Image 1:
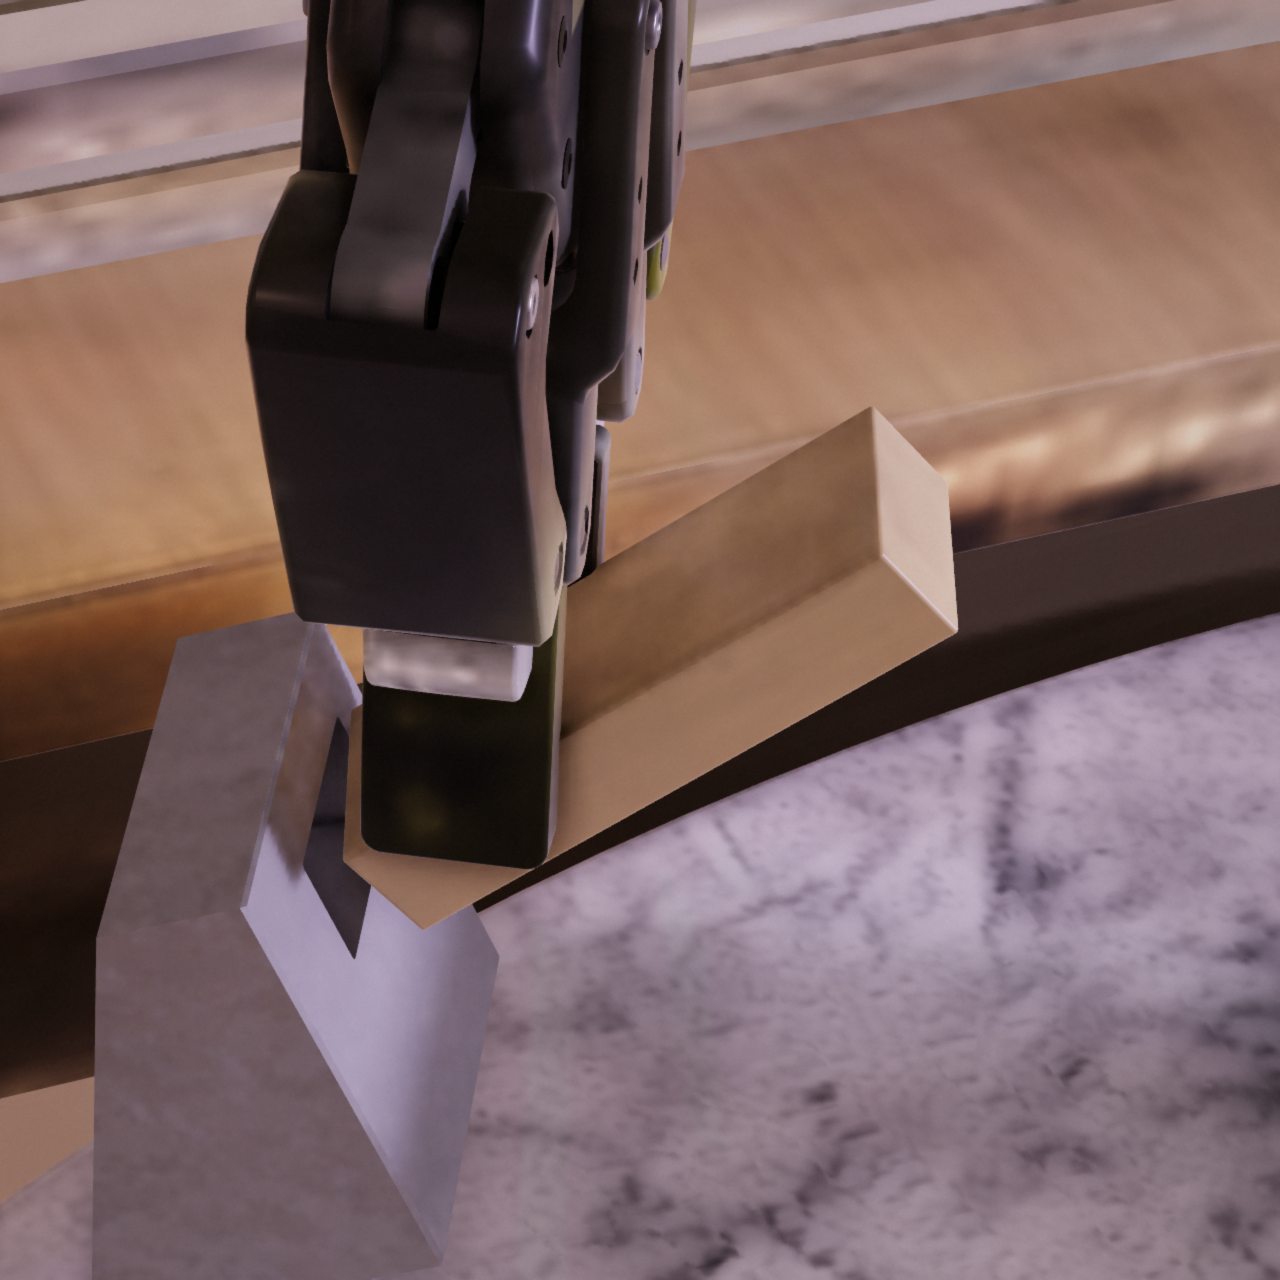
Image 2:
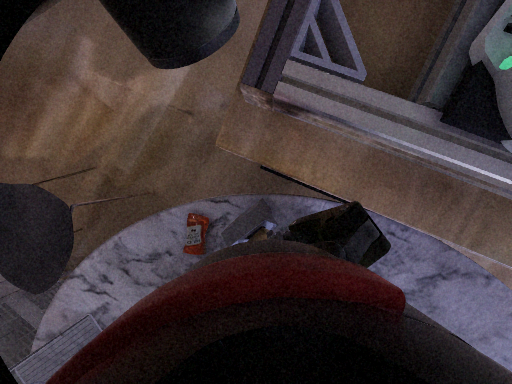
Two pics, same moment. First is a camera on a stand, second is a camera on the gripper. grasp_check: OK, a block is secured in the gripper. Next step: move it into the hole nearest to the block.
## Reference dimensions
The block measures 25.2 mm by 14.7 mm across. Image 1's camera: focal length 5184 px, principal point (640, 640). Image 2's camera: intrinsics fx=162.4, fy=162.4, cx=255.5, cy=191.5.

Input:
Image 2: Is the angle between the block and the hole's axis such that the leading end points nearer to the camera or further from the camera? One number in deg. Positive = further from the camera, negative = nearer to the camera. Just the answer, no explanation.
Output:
17

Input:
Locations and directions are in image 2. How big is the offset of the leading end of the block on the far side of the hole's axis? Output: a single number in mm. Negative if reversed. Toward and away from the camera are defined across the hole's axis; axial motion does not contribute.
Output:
-0.4

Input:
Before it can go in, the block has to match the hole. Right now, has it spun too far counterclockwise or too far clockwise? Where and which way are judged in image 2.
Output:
counterclockwise

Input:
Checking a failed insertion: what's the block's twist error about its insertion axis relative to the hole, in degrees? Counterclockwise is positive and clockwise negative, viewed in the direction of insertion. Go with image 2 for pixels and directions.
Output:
5°

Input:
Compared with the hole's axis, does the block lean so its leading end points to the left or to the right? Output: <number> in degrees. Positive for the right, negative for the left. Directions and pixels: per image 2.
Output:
1
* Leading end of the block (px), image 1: (385, 820)
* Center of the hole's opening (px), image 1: (346, 837)
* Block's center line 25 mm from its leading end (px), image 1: (555, 723)
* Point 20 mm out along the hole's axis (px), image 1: (505, 803)
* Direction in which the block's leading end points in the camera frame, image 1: [-0.79, 0.46, 0.41]
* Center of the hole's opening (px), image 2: (254, 233)
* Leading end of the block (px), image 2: (258, 235)
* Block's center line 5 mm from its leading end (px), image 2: (260, 239)
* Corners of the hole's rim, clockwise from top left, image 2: (243, 239), (261, 225), (266, 227), (248, 239)
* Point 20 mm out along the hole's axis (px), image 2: (264, 248)
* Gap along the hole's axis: 4.7 mm
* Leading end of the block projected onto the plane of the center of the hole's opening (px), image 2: (256, 232)
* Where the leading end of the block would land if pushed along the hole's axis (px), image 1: (348, 828)

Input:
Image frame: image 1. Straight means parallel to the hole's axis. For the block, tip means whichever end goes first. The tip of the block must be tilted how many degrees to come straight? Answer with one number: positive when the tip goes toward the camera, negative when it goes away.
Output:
+8°

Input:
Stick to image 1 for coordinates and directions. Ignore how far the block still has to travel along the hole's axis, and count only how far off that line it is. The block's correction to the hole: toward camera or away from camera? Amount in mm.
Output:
Toward camera, 1.4 mm.
